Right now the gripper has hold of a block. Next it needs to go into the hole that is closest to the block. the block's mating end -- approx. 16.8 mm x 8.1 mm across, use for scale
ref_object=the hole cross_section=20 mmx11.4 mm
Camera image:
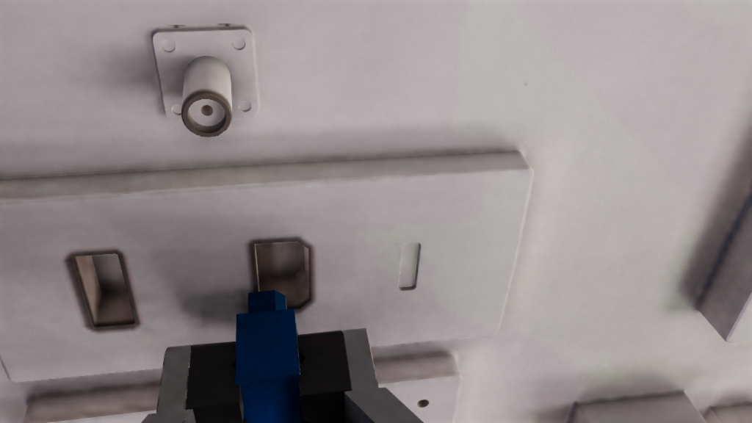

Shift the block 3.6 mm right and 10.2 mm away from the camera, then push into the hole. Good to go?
No. That move goes the wrong way. Roll the block 3° clockwise, as seen from its tail end. Move the block 3.6 mm right and 10.2 mm towards the camera. Then guide it straight in.
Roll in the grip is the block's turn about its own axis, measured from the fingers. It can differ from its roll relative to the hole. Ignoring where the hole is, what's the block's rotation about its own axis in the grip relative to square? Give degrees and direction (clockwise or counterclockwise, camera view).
2° counterclockwise
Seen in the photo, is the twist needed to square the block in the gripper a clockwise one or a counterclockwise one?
It's a clockwise twist.
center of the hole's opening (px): x=283, y=277
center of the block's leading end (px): x=270, y=317
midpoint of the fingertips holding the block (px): x=271, y=352
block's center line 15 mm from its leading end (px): x=272, y=369
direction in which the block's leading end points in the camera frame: [-0.16, -0.59, 0.79]
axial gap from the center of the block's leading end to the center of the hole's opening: 1.5 mm
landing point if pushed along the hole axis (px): x=270, y=312
